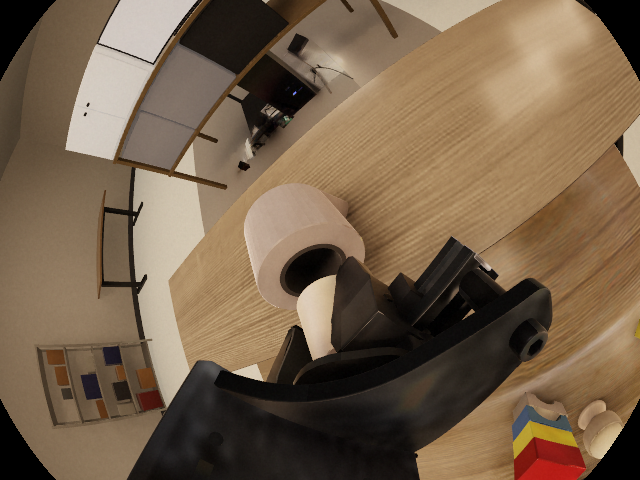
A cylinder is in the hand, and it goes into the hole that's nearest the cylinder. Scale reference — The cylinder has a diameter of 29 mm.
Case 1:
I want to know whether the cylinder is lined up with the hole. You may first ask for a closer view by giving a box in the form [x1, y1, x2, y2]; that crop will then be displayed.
[220, 180, 380, 340]
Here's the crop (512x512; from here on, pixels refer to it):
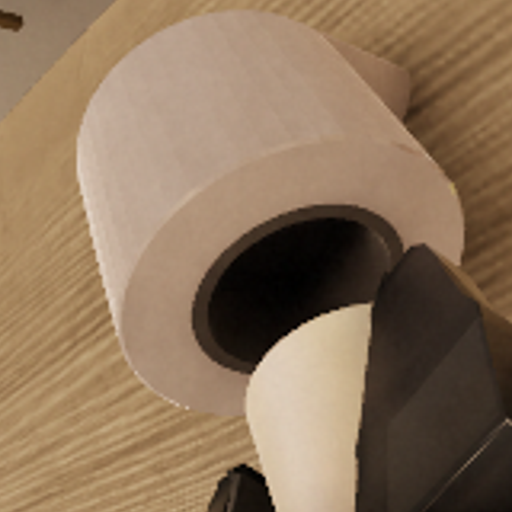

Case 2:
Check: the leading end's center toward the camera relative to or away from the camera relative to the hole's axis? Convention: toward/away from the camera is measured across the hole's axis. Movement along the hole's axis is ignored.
toward

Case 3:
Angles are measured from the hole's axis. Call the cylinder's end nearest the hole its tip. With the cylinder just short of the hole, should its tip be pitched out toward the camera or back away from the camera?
Out toward the camera

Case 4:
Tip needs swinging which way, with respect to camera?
Toward the camera.

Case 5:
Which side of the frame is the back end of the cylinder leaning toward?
Left

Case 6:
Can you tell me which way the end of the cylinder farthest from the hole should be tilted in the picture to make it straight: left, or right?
Right
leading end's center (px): (350, 384)
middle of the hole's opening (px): (302, 296)
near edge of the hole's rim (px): (269, 234)
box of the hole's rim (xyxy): [207, 218, 391, 365]
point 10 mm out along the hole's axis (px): (327, 342)
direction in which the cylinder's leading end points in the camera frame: [-0.28, -0.52, 0.81]
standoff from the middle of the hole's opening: 19.9 mm
